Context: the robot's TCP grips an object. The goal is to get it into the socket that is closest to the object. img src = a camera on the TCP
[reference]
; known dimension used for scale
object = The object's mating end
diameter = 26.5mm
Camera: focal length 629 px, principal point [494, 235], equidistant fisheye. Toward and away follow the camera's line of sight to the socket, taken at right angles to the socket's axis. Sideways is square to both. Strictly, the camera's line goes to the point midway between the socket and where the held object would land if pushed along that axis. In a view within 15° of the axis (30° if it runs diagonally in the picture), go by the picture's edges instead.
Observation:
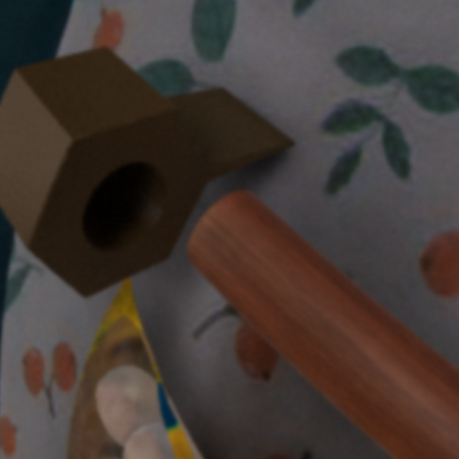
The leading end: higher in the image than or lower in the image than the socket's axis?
higher

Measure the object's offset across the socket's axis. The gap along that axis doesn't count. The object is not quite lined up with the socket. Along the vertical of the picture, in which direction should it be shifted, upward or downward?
Downward

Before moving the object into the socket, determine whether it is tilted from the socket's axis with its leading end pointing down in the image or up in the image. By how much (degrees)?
up, 0.7 degrees

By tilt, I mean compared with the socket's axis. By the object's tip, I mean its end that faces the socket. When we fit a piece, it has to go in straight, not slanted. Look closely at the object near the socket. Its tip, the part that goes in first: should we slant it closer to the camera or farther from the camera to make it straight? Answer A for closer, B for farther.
B

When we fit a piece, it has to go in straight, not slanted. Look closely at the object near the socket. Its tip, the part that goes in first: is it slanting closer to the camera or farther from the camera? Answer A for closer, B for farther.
A
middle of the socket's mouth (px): [126, 207]
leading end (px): [222, 227]
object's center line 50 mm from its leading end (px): [353, 348]
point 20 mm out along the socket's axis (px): [159, 244]
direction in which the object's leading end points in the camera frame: [-0.78, -0.61, 0.15]
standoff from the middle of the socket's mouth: 35 mm
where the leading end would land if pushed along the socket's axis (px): [157, 165]
